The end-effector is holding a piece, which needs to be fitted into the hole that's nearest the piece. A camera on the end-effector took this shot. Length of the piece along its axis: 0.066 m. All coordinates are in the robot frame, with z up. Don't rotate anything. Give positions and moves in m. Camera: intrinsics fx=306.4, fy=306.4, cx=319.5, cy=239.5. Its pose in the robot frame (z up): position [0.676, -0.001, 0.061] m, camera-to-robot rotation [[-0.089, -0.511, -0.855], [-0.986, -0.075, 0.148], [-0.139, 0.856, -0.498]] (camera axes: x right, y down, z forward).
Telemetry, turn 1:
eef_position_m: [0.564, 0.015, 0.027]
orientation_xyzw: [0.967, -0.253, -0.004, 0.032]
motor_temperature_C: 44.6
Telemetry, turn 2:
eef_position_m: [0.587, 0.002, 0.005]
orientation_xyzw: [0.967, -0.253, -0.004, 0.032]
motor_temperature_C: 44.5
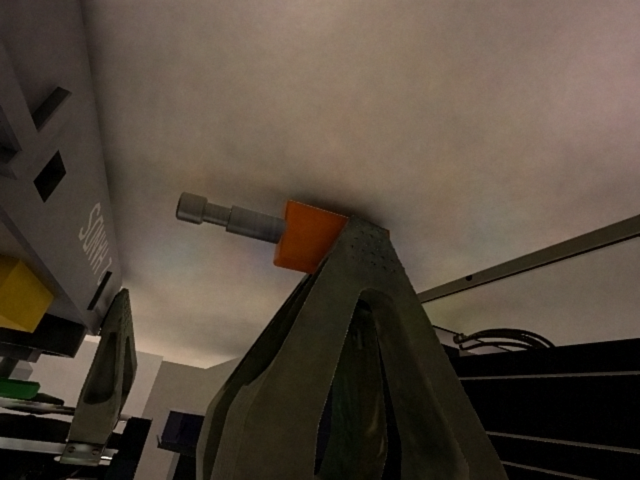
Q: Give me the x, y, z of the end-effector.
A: [0.587, 0.002, 0.005]
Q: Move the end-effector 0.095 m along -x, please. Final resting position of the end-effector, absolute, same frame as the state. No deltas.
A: [0.492, 0.002, 0.005]
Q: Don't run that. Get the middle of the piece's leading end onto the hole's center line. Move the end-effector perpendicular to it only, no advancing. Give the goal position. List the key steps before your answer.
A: Now at [0.587, 0.002, 0.005]
Move by [0.001, -0.001, 0.005]
x: 0.587 + 0.001 = 0.588
y: 0.002 - 0.001 = 0.001
z: 0.005 + 0.005 = 0.010
So: [0.588, 0.001, 0.010]
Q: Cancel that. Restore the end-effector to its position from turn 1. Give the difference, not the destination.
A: [-0.023, 0.013, 0.022]
